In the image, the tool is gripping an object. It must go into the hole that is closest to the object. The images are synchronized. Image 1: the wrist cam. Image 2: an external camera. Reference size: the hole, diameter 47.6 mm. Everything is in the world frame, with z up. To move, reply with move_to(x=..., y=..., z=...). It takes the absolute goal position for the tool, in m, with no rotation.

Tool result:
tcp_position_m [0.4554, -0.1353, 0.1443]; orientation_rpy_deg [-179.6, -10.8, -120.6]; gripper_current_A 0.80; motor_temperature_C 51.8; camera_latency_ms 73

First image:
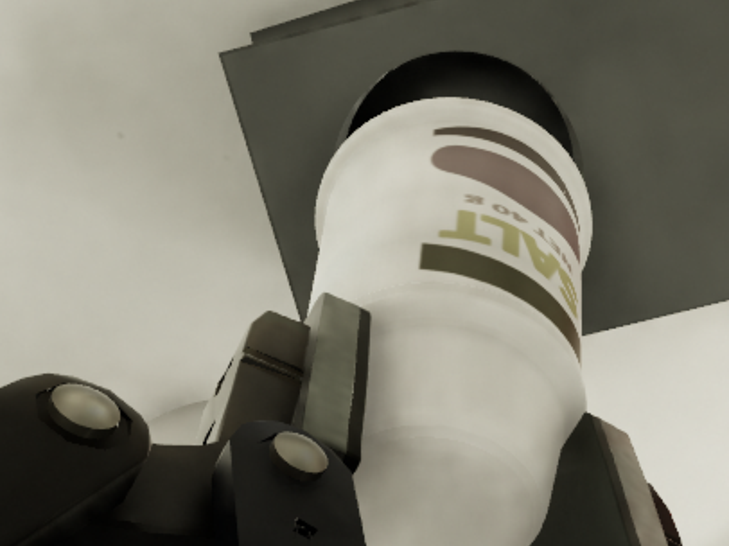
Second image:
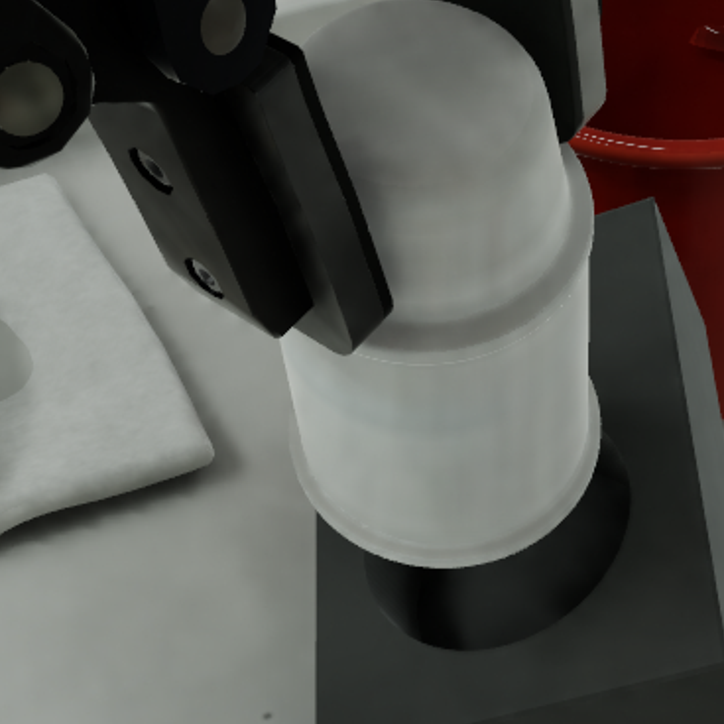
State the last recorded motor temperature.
51.8 C

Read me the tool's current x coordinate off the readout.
0.4554

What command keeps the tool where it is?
move_to(x=0.4554, y=-0.1353, z=0.1443)
